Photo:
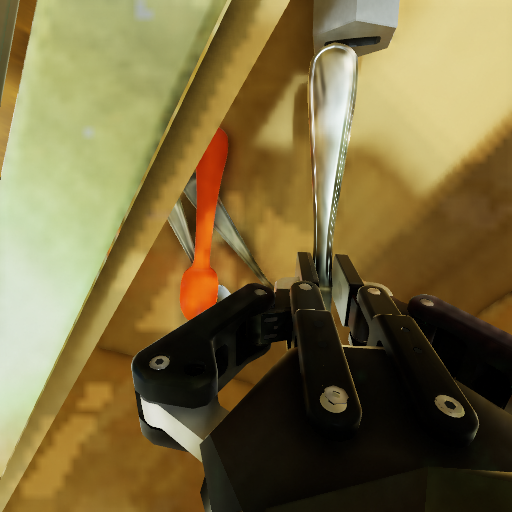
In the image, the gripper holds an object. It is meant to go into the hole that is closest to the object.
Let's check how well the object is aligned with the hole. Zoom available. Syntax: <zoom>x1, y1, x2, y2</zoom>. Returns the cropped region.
<zoom>200, 0, 460, 260</zoom>
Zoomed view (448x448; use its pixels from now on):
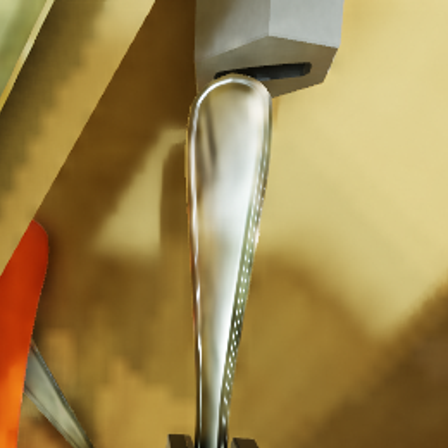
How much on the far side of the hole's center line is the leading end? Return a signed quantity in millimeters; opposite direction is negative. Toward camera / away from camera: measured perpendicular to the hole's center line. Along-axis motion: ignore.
-7.5
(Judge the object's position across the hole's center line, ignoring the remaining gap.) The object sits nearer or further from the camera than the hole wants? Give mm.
Nearer, 7.5 mm.
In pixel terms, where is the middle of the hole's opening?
(261, 73)
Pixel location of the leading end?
(232, 78)
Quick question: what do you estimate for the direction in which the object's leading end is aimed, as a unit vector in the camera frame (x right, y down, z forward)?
[0.01, -0.98, -0.22]
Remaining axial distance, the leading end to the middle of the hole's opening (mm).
3.2 mm
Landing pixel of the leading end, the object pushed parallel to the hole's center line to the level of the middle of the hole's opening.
(232, 64)
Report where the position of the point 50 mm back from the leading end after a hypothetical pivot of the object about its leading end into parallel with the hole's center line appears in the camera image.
(223, 273)
